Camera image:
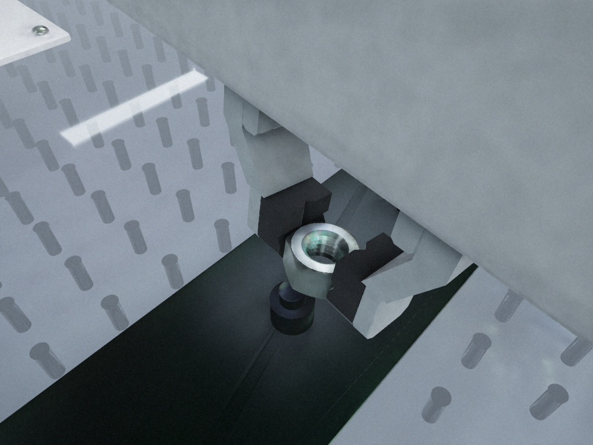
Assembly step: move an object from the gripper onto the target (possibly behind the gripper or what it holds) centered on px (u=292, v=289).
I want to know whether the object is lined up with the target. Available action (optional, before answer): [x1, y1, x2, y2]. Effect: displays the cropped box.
[250, 190, 390, 330]
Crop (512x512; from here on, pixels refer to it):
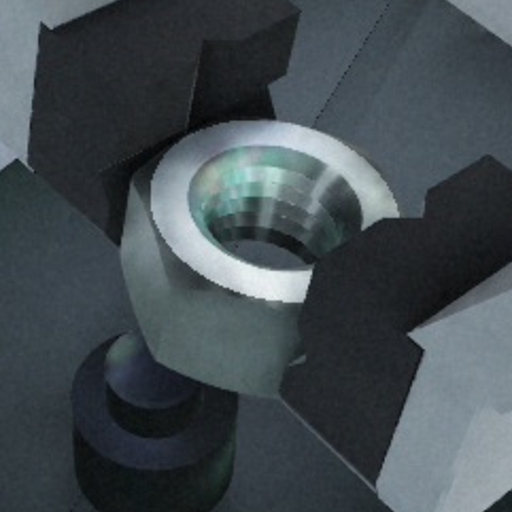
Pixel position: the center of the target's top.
(154, 363)
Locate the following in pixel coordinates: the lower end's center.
(253, 298)
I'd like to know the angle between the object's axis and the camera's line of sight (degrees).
42
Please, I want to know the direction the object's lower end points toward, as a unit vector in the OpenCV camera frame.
[-0.12, 0.73, 0.67]
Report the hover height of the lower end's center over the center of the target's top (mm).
13.0
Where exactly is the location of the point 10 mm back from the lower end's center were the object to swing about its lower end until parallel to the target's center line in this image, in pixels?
(259, 215)
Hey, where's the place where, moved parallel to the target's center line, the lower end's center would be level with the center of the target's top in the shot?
(245, 392)
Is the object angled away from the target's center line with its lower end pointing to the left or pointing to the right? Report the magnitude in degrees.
6° left
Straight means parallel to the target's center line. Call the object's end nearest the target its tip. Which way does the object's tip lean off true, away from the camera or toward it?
Toward
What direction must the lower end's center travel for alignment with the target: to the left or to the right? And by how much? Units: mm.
7.6 mm left
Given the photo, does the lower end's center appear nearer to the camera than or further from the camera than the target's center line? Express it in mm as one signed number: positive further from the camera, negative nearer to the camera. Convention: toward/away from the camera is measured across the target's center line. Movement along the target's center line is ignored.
-2.5
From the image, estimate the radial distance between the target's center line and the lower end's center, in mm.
8.0
